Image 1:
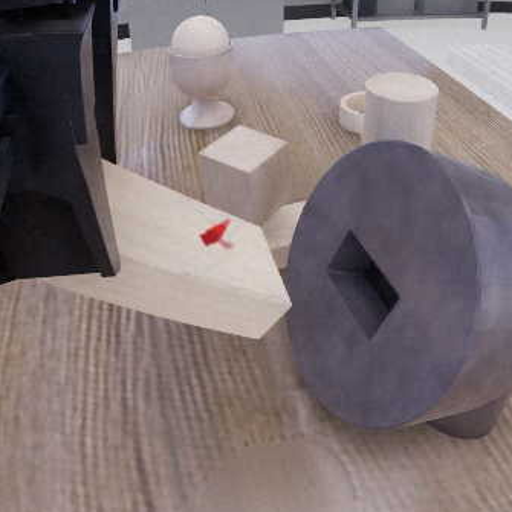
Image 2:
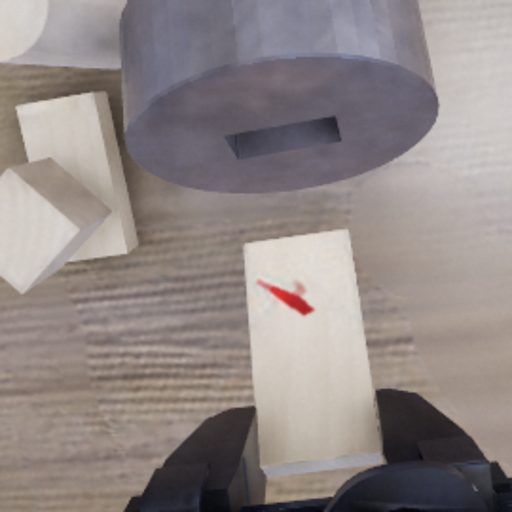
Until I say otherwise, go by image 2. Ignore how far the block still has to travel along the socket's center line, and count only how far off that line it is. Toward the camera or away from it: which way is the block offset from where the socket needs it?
Away
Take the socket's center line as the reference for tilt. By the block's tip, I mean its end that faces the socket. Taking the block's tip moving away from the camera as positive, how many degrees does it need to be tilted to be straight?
-12.1°
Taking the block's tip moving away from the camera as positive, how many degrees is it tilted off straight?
12.1°
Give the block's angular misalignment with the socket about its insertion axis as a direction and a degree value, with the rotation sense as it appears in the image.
clockwise 5.5 deg
